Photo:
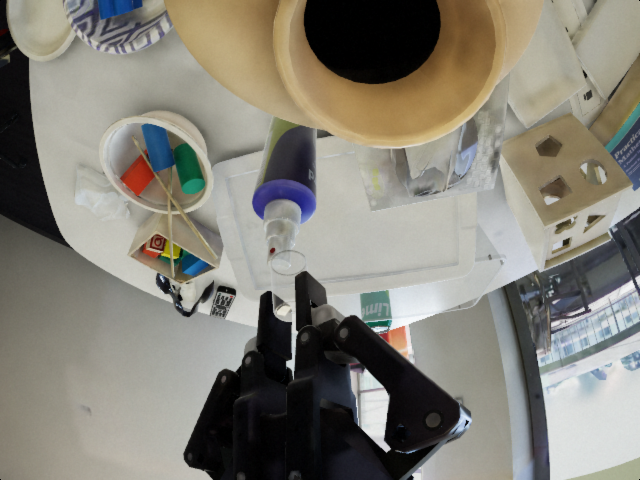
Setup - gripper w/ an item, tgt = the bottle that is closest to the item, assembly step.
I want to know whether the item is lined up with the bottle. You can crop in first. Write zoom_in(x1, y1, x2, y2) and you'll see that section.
zoom_in(210, 220, 340, 350)
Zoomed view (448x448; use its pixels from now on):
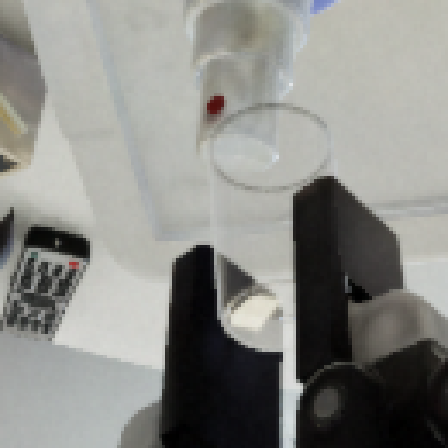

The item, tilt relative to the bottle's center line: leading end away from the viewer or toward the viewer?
Away

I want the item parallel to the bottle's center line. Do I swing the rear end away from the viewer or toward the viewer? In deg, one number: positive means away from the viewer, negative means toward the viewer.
14

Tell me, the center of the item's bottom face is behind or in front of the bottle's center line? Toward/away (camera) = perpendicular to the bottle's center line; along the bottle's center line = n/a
In front

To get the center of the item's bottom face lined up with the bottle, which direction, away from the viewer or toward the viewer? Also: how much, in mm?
11.3 mm away

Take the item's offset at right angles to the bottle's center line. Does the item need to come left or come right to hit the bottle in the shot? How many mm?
Left, 6.4 mm

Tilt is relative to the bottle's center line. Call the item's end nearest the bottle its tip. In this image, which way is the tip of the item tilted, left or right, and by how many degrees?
Left, 6 degrees

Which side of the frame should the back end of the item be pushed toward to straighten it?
Left
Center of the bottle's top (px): (236,156)
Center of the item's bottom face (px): (270,149)
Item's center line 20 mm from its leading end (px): (278,235)
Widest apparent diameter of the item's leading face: 126 px
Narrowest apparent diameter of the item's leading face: 87 px
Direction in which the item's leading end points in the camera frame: [-0.14, -0.66, 0.74]
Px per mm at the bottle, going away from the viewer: 2.6
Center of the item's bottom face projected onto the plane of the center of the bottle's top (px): (272,128)
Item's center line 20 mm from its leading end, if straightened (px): (264,249)
